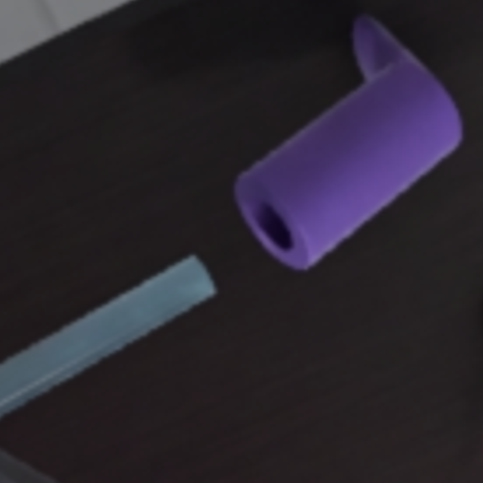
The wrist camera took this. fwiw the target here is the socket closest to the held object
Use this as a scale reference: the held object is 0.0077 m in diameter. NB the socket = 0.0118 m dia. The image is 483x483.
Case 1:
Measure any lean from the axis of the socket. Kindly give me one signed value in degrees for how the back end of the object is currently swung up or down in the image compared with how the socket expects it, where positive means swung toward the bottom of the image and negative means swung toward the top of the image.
-7°
